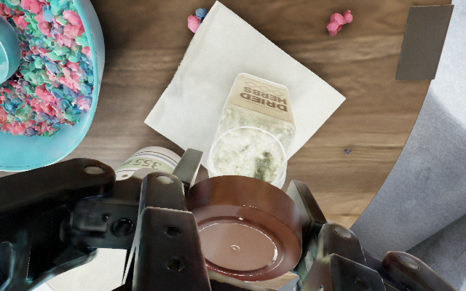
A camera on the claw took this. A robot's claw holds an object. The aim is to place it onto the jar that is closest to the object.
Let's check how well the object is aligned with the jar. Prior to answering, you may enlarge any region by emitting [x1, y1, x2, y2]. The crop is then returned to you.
[130, 61, 360, 291]
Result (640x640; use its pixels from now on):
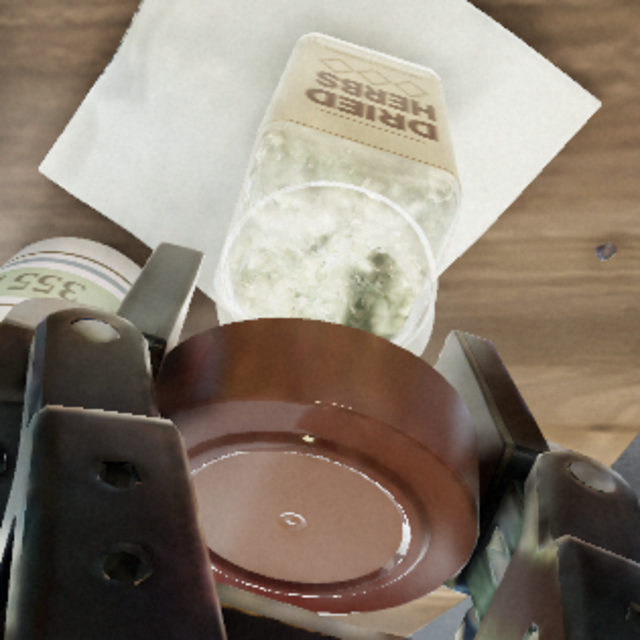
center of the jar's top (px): (323, 311)
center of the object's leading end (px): (304, 439)
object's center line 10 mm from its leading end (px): (294, 504)
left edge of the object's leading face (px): (140, 412)
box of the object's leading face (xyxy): [141, 316, 476, 538]
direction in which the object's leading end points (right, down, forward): [0.14, -0.60, 0.79]
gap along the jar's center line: 36.1 mm
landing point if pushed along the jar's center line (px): (324, 298)
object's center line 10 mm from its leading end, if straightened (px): (296, 495)
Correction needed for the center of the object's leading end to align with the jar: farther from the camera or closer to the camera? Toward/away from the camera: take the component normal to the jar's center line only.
farther
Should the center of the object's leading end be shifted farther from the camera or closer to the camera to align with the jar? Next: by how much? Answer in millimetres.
2.6 mm farther
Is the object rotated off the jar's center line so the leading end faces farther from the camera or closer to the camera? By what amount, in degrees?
10 degrees closer
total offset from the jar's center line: 2.6 mm
